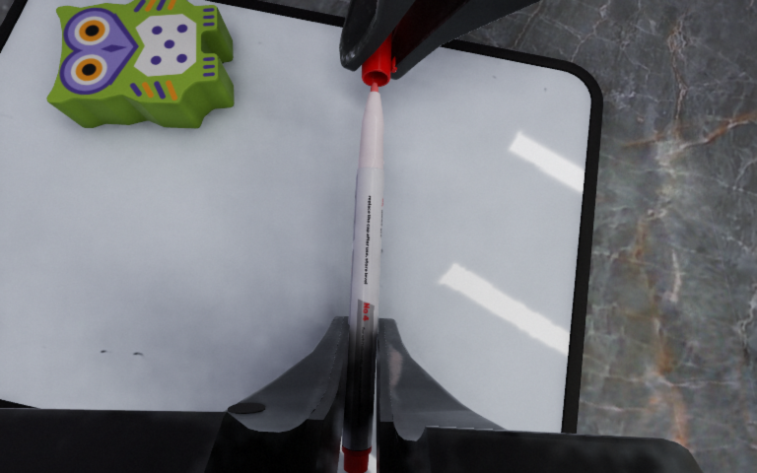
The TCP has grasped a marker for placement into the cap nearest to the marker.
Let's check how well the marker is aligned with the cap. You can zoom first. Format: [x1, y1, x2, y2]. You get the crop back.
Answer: [320, 50, 430, 160]
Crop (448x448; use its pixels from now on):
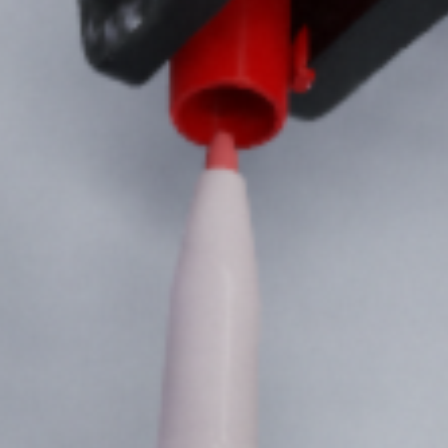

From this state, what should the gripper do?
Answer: Tilt the marker's back end 8° toward the viewer, pivoting on its leading end. Then slide it straight in.

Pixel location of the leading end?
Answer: [223, 133]

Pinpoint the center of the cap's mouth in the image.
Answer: [227, 116]

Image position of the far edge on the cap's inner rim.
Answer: [226, 146]

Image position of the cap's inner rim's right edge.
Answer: [277, 118]

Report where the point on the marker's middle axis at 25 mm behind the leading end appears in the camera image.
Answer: [210, 407]

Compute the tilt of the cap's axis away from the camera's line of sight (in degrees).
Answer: 55°

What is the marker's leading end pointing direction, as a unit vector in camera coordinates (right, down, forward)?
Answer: [0.05, -0.99, 0.10]

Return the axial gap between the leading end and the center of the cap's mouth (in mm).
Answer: 2 mm

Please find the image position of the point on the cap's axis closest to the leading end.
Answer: [227, 132]

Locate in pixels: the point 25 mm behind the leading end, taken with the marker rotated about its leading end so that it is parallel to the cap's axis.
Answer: [216, 393]

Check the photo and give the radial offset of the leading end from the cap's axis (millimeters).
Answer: 0 mm
